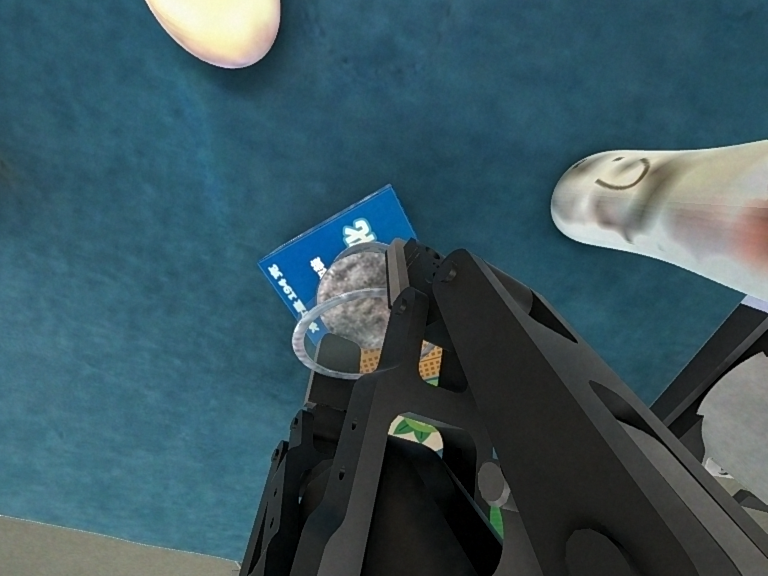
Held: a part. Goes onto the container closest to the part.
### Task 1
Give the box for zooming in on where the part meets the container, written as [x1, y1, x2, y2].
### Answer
[240, 160, 510, 430]
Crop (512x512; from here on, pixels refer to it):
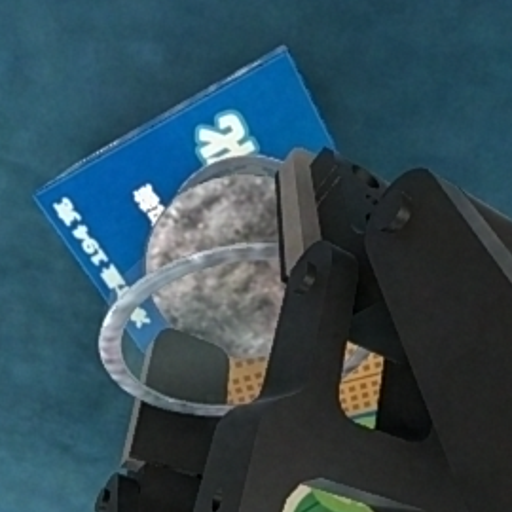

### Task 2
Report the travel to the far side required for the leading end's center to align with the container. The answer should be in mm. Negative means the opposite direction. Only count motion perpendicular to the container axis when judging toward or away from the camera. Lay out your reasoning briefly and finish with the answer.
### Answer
Leading end at [244, 322], container at [246, 272]
Gap along the axis ≈ 35.5 mm
Pushed straight on, it lands at [249, 260]
Its miss has a component of 12.5 px to the near side
Scale that way ≈ 3.23 px/mm
Offset = 12.5 / 3.23 = 3.9 mm
Answer: 3.9

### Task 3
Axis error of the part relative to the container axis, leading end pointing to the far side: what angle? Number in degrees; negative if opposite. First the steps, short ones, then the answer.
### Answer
If it were straight, the part would be seen about 30° from end-on
It's seen about 53° from end-on
Its tail end leans 53 - 30 = 23° to the far side, so its leading end points to the near side
Answer: -23

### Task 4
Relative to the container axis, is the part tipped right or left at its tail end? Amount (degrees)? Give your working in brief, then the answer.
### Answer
Leading end at [244, 322]
10 mm back along its center line: [249, 361]
If it were straight, that would be at [242, 347]
The difference has a component of 8.8 px right
At about 4.83 px/mm, that's 8.8 / 4.83 = 1.8 mm
Its tail end leans asin(1.8 / 10) = 10° that way, so its leading end points left
Answer: right, 10°

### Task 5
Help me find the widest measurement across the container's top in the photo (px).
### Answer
206 px

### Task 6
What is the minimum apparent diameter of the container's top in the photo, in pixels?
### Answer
187 px

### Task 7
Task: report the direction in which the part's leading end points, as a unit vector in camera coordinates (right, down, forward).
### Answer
[-0.15, -0.70, 0.70]

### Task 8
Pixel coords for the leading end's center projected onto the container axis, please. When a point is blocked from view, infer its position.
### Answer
[239, 337]
